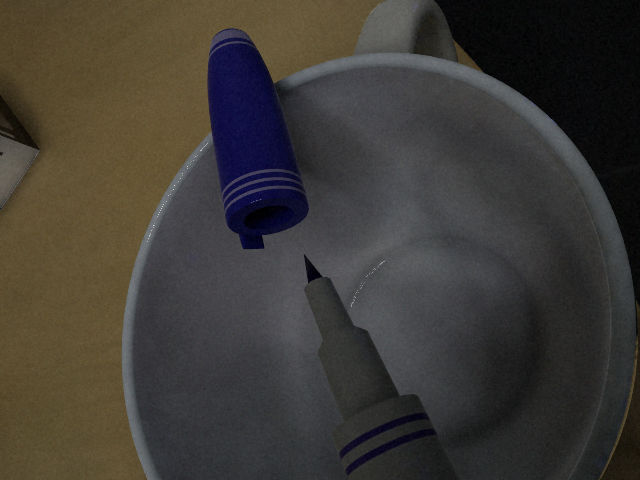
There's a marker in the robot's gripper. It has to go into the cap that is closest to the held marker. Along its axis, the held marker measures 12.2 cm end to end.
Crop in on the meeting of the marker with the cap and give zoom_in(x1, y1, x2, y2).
zoom_in(230, 120, 470, 360)
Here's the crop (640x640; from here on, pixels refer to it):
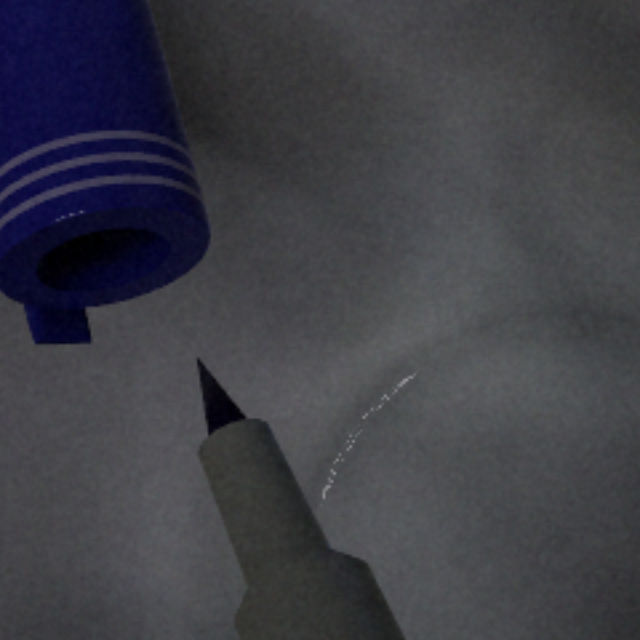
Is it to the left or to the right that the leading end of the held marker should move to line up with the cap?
left
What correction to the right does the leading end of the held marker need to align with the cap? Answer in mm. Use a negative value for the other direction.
-5.4
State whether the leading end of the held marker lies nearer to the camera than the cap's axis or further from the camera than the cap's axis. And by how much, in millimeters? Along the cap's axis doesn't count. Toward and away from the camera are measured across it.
3.8 mm nearer
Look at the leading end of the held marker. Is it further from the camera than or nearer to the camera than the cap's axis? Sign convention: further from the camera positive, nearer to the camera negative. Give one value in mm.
-3.8
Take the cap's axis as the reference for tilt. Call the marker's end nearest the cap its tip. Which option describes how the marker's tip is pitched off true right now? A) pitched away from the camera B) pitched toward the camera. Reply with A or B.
A
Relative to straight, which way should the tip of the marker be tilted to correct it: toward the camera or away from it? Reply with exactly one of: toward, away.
toward
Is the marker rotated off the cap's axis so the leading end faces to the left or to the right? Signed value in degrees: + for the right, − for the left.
-8.5
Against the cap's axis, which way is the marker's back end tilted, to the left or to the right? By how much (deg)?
8.5 degrees right
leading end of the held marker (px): [196, 355]
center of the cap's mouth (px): [103, 261]
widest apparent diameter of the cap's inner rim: 136 px
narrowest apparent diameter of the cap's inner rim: 58 px
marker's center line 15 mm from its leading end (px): [270, 522]
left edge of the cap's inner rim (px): [36, 276]
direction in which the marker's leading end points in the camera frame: [-0.36, -0.76, 0.53]
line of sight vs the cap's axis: 64.7 degrees
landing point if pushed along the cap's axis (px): [165, 225]
